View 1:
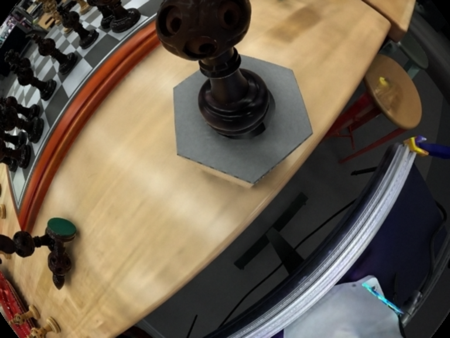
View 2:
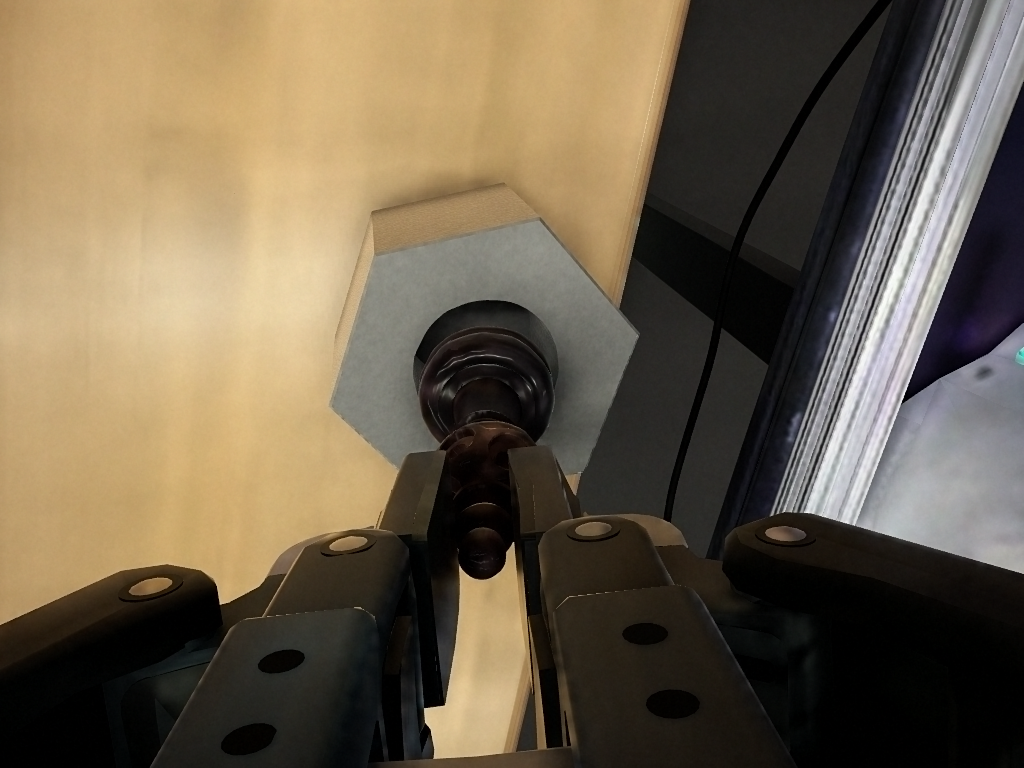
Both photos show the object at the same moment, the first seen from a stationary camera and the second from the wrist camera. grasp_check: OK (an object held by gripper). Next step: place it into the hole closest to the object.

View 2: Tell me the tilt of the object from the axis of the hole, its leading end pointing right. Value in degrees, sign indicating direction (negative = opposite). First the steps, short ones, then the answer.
Leading end at (486, 386)
50 mm back along its center line: (485, 501)
If it were straight, that would be at (526, 494)
The difference has a component of 41.5 px left
At about 6.2 px/mm, that's 41.5 / 6.2 = 6.7 mm
Its back end leans asin(6.7 / 50) = 8° that way, so its leading end points right
Answer: 8
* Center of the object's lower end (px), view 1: (235, 105)
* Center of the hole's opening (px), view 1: (239, 105)
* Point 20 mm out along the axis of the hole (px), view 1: (238, 78)
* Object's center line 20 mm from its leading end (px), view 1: (225, 75)
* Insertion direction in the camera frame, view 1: [0.09, 0.14, 0.99]
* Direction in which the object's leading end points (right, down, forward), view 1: [0.22, 0.19, 0.96]
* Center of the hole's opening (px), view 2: (486, 370)
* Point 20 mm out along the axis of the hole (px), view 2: (500, 404)
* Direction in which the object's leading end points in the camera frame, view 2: [-0.02, -0.37, 0.93]
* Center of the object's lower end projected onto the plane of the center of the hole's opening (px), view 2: (484, 380)
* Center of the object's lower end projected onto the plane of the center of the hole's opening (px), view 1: (235, 109)
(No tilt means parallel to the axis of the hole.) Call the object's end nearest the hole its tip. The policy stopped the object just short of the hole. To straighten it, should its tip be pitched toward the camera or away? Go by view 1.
Its tip should be pitched away from the camera.
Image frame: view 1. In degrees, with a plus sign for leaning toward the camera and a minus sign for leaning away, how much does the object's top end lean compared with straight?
-3°
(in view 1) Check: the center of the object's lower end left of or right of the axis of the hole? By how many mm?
1.7 mm left
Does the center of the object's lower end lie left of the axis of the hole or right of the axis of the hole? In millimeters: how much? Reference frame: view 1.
1.7 mm left
